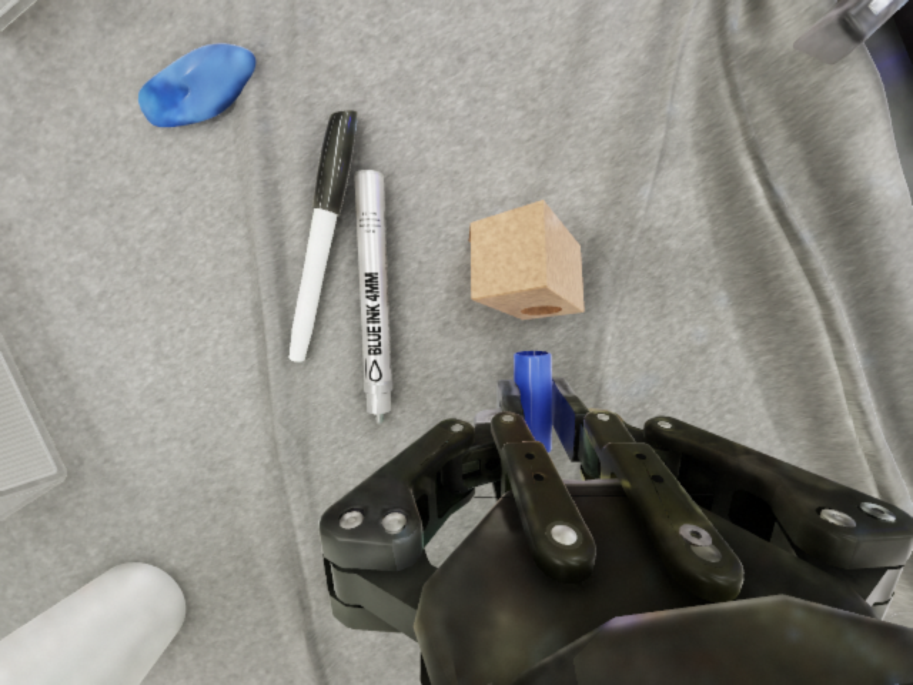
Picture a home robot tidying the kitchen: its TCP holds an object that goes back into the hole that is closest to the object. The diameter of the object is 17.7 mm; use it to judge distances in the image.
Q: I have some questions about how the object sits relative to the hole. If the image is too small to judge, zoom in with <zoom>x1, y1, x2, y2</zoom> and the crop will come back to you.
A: <zoom>400, 270, 620, 490</zoom>
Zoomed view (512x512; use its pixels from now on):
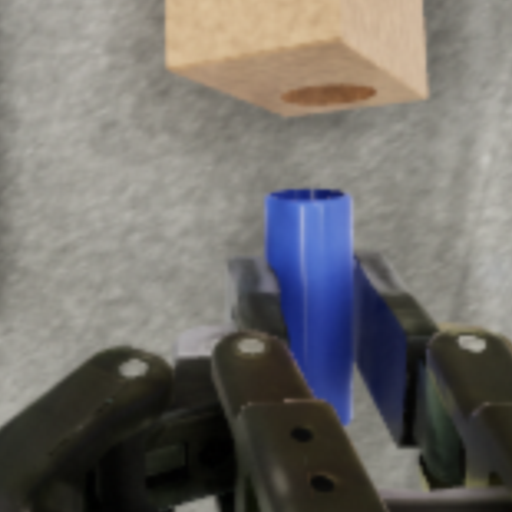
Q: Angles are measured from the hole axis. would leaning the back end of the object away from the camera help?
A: no
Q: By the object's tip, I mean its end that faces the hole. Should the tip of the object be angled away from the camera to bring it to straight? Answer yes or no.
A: yes
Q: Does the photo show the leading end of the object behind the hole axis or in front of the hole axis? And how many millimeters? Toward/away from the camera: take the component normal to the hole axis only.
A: Hard to tell from this view: probably between 9.0 mm in front and 5.0 mm behind. A closer look or another angle would help.
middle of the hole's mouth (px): (327,95)
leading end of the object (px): (307,194)
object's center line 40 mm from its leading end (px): (310,387)
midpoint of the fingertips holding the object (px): (306,298)
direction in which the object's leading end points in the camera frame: [-0.04, -0.99, -0.11]
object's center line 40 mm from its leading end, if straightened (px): (315,400)
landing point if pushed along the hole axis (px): (303,94)
